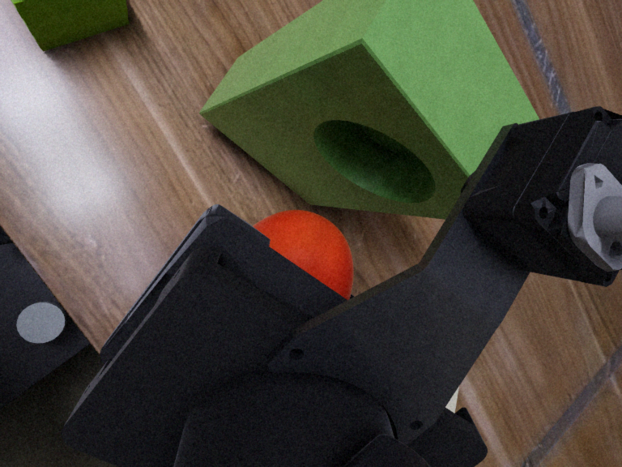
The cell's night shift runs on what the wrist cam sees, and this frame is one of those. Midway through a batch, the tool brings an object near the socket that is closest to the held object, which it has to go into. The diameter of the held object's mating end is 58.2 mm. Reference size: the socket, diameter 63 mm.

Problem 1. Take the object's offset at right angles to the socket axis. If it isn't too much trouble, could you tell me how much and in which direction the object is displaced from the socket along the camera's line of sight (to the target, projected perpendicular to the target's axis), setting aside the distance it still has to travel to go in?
10.9 mm away from the camera
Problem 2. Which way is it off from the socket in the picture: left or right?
Left
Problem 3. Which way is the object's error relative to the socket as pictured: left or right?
Left
